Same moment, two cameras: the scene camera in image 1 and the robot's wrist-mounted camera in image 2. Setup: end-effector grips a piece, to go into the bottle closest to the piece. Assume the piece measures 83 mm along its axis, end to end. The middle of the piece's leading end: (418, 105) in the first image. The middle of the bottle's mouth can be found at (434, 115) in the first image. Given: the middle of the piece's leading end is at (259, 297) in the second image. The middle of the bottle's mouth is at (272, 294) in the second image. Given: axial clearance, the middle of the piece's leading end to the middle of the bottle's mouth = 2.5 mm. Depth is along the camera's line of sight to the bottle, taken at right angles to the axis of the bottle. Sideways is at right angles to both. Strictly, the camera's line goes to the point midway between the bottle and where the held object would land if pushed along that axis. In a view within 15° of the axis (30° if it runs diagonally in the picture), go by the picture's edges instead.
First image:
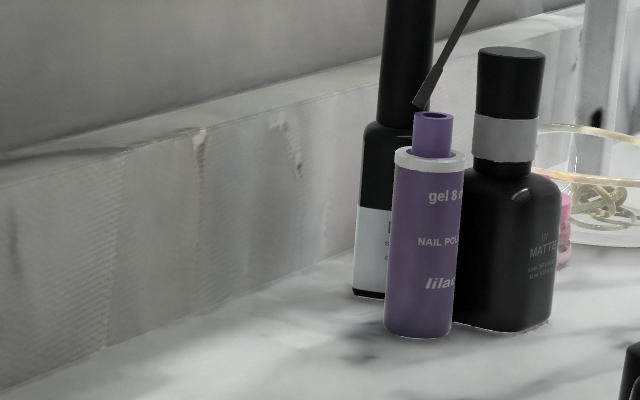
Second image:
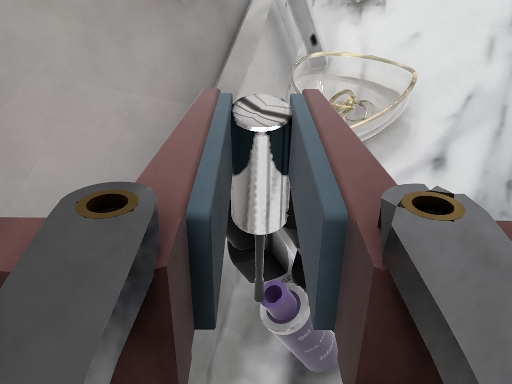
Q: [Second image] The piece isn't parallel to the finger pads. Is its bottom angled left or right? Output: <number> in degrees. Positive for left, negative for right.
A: -1
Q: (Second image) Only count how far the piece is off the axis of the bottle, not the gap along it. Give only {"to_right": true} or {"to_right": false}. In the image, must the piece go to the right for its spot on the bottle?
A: {"to_right": true}
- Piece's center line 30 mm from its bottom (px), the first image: (467, 12)
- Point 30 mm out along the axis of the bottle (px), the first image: (442, 9)
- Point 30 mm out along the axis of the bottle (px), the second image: (239, 253)
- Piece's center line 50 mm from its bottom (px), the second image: (259, 207)
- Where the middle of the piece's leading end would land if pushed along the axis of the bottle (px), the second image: (261, 300)
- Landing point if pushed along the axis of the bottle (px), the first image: (417, 114)
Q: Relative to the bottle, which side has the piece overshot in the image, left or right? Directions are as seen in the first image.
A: Left
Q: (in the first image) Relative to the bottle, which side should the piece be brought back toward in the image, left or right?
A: Right
